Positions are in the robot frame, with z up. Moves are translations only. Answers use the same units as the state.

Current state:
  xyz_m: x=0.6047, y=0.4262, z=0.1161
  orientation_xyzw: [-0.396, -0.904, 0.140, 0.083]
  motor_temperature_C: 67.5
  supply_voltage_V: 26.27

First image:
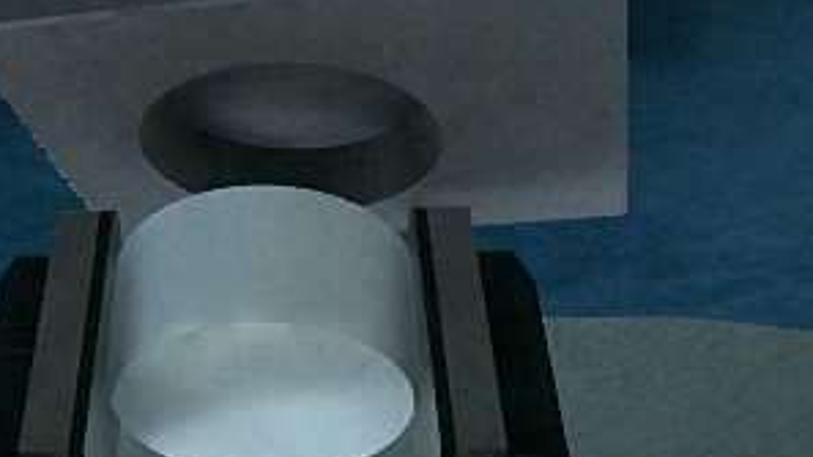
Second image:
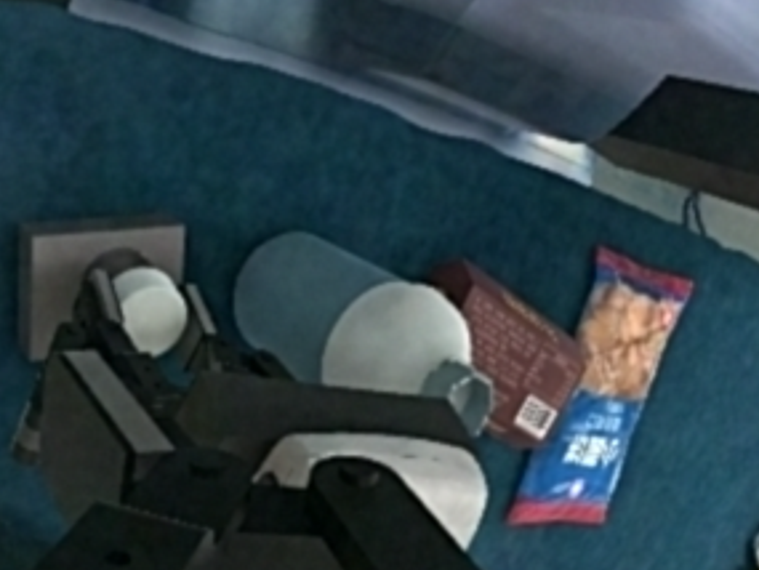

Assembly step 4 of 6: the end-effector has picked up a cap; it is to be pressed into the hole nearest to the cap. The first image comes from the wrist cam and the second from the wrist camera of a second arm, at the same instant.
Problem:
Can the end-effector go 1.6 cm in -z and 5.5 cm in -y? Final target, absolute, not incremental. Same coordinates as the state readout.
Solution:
x=0.6047, y=0.3712, z=0.1001

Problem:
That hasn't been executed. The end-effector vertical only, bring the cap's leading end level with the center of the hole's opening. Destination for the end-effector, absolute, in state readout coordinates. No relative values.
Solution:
x=0.6047, y=0.4262, z=0.0970
